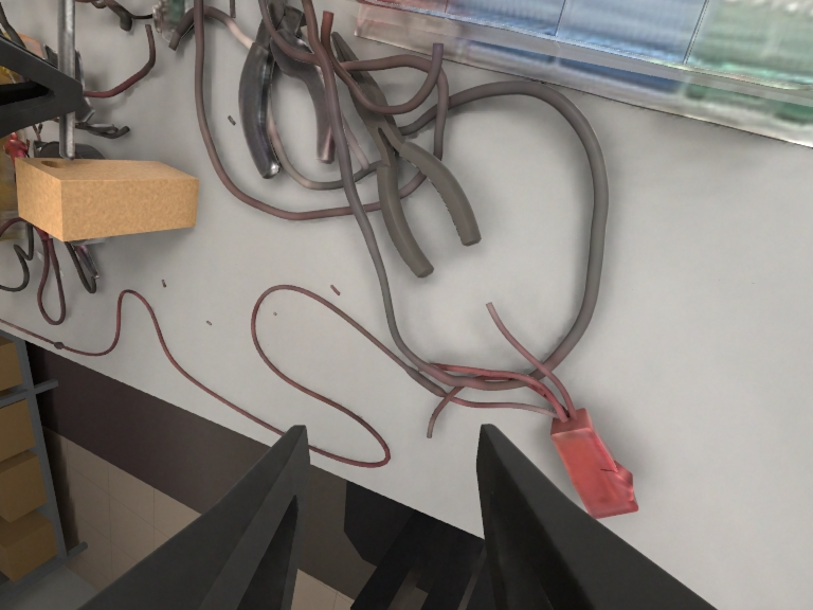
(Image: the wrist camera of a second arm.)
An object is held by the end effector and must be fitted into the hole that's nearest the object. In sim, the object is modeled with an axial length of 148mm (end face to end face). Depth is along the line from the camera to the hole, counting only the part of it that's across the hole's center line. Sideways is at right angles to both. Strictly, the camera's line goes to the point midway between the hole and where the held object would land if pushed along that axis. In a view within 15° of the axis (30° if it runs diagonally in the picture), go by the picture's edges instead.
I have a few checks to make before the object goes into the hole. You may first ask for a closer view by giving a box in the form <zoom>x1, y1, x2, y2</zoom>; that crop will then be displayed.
<zoom>10, 90, 120, 200</zoom>
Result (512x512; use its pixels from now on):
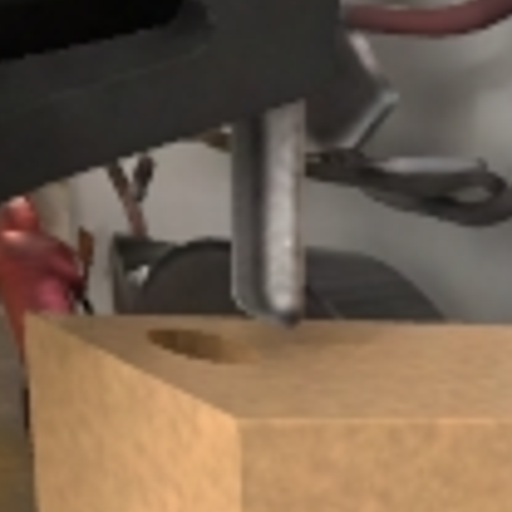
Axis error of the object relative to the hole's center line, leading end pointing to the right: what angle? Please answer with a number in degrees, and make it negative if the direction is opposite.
-1.0
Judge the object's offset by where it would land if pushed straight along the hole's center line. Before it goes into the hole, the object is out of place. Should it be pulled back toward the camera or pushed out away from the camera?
Pulled back
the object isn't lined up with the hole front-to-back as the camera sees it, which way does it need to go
forward, toward the camera
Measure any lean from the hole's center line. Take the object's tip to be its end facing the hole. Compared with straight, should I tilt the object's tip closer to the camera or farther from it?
Closer to the camera.
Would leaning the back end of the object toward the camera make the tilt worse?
Yes
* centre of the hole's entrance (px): [203, 346]
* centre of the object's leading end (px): [267, 318]
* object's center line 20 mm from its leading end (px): [266, 163]
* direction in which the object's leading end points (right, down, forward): [-0.39, 0.76, 0.52]
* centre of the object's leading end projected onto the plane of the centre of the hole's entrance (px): [267, 340]
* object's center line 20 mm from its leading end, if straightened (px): [261, 151]
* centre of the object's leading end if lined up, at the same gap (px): [202, 324]
